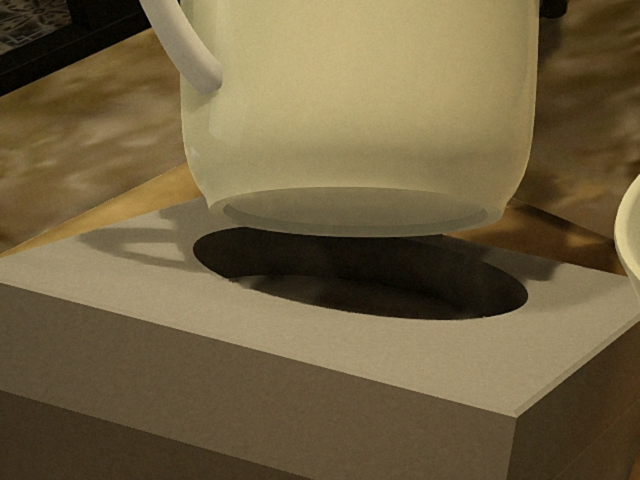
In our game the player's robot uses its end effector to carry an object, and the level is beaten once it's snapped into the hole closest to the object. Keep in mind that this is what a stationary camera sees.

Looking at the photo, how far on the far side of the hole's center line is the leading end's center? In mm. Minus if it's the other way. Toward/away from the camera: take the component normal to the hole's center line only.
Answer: -9.6
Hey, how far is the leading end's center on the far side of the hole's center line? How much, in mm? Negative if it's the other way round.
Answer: -9.6
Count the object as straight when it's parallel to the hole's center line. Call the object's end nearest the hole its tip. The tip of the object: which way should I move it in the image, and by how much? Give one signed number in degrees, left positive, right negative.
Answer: 7.1°
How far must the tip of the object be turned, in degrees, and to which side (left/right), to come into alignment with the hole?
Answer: 7.1 degrees, left
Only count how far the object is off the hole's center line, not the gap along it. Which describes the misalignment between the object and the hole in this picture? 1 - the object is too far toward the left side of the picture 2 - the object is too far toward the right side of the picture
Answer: 1
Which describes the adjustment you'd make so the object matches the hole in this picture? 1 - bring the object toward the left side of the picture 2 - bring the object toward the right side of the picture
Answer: 2
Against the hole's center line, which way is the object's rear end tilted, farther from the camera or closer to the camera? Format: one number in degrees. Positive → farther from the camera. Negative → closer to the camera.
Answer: 22.3
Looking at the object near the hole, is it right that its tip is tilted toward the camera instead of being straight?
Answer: Yes
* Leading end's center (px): [355, 213]
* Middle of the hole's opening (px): [360, 269]
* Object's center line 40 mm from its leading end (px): [359, 35]
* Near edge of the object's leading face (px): [350, 186]
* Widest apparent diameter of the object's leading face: 297 px
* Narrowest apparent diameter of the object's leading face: 51 px
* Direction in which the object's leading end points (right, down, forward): [-0.02, 0.99, -0.16]
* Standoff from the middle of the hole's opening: 14.5 mm
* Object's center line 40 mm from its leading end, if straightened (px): [382, 32]
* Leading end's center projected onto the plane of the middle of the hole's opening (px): [346, 277]
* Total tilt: 23.3 degrees
